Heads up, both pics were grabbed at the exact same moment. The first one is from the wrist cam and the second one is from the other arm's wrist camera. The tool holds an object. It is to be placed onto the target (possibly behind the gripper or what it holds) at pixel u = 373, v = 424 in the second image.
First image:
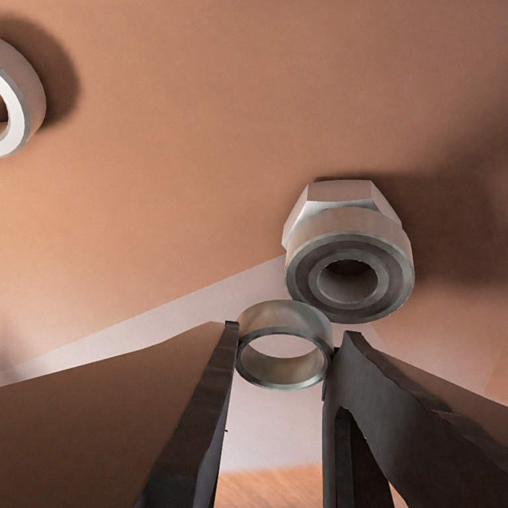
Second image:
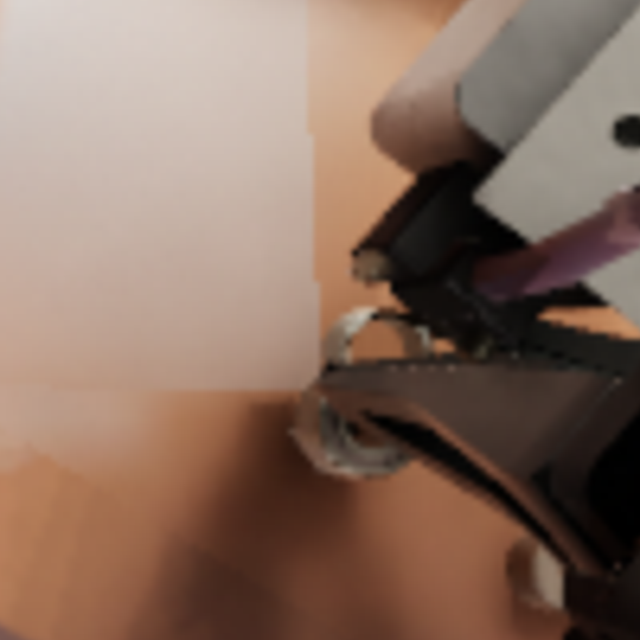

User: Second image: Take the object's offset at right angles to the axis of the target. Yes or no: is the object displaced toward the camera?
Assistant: Yes
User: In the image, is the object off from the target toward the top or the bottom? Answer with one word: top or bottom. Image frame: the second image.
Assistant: top
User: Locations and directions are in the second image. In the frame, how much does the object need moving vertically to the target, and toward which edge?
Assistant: 14.4 mm, toward the bottom edge
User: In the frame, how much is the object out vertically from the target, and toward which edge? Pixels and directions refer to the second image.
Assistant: 14.4 mm, toward the top edge
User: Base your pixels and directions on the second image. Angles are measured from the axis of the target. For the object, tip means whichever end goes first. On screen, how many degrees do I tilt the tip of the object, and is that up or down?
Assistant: 2.7°, down
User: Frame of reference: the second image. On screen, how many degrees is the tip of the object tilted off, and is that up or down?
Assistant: 2.7°, up
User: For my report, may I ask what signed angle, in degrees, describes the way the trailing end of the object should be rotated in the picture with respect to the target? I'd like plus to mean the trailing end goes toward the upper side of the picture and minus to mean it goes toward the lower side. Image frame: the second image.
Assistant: +2.7°
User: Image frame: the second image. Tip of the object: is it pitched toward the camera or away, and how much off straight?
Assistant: Away, 3.7°
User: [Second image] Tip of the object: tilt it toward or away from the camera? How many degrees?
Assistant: Toward, 3.7°
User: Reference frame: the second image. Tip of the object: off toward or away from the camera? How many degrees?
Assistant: Away, 3.7°
